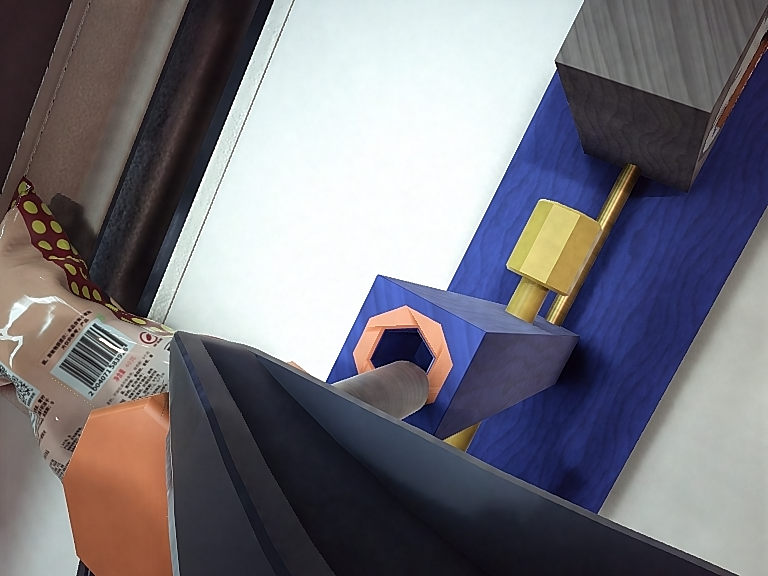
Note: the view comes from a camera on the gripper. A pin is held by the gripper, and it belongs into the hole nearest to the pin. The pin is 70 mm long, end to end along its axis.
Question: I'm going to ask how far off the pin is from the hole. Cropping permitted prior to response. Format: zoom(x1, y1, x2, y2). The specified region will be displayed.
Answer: zoom(290, 270, 500, 480)
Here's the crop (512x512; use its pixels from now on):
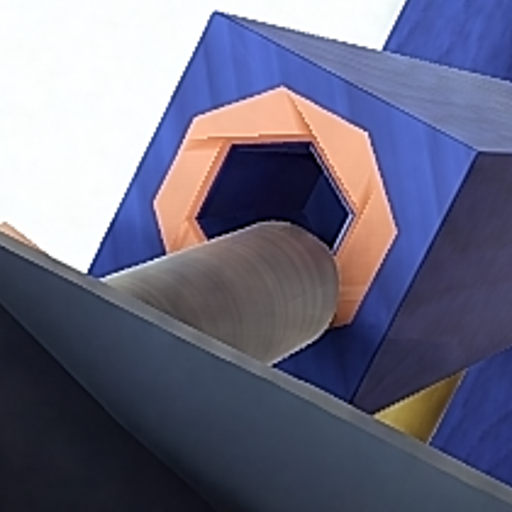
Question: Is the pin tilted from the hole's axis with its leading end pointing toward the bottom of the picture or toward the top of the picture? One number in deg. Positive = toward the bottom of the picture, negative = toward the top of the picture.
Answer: -6
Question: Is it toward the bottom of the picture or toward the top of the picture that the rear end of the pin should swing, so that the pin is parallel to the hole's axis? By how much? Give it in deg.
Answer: Up, 6°
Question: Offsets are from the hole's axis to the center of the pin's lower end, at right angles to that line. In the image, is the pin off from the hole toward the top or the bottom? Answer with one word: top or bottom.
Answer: bottom
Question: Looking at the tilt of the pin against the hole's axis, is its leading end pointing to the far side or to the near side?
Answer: Near side
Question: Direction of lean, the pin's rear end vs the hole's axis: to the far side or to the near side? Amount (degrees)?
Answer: Far side, 3°
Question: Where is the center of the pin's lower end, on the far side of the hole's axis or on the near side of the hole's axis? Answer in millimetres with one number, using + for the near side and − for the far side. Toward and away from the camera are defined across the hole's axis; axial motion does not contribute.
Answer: +2.9
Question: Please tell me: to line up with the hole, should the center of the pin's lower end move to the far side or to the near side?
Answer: Far side
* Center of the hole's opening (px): (271, 216)
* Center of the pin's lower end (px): (302, 274)
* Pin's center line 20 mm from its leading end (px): (192, 324)
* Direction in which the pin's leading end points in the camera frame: [0.42, -0.03, 0.91]
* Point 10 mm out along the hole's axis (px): (224, 220)
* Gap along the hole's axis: 2.3 mm
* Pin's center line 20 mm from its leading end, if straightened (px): (202, 292)
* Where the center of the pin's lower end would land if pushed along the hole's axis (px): (312, 272)
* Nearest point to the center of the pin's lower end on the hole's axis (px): (261, 217)
